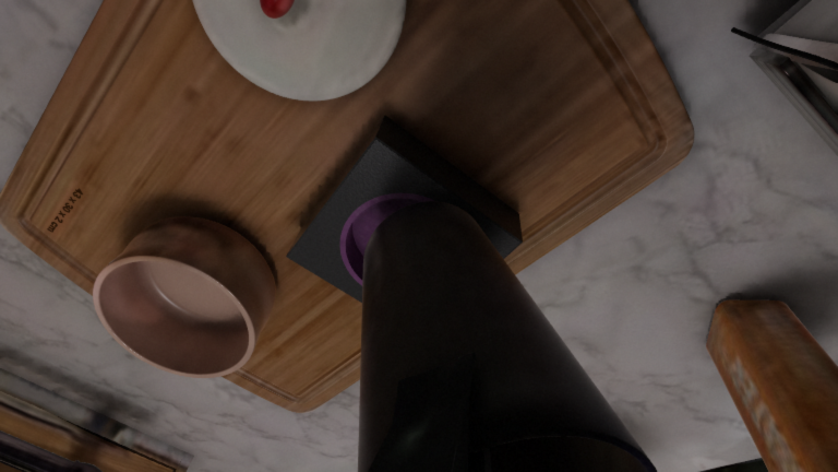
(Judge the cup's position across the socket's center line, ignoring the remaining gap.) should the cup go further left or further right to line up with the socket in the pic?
further left

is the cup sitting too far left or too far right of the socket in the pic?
too far right

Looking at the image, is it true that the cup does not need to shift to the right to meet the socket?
Yes

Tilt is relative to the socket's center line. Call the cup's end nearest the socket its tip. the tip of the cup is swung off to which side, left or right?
left

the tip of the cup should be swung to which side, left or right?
right

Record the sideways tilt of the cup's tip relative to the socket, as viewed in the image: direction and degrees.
Left, 12.3°

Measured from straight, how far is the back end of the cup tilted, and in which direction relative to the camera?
9.1°, toward the camera

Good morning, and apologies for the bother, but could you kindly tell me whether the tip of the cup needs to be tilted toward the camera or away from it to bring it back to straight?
Toward

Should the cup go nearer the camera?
No
